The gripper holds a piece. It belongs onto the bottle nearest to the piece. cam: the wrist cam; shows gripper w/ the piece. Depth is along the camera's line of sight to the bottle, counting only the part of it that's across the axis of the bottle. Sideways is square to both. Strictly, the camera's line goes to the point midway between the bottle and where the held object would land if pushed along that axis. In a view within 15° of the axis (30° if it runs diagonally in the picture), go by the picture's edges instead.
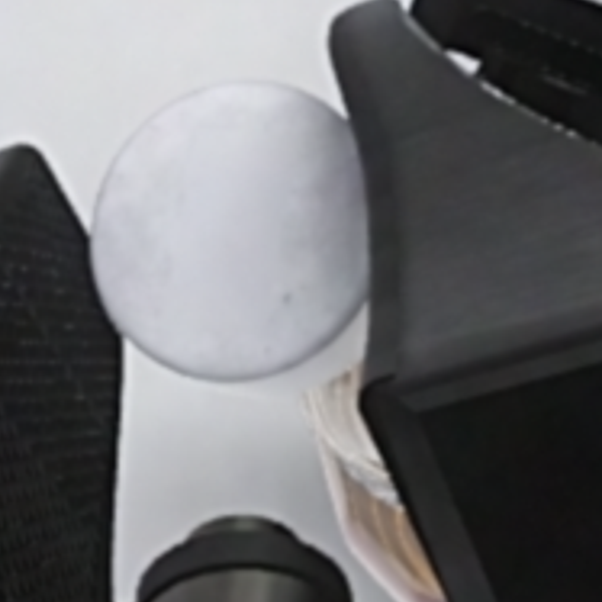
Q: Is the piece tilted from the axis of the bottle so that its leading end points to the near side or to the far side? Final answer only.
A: Far side

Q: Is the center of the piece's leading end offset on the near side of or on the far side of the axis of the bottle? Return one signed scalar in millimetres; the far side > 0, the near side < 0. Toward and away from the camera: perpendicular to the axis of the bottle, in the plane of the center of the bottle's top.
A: +16

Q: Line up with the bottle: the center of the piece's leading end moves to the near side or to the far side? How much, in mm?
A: Near side, 16 mm

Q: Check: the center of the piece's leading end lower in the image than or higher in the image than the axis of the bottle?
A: Higher

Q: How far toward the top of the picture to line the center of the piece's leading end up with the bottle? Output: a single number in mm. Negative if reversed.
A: -2
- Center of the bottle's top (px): [406, 361]
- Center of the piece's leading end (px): [267, 253]
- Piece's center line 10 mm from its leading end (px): [237, 230]
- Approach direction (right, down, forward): [0.48, 0.25, 0.84]

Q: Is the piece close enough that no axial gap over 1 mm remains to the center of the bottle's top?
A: No
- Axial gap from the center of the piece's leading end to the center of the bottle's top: 7 mm
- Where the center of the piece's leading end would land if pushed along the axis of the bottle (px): [291, 268]
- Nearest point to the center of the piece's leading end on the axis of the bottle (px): [384, 349]
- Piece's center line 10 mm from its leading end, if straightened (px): [225, 228]
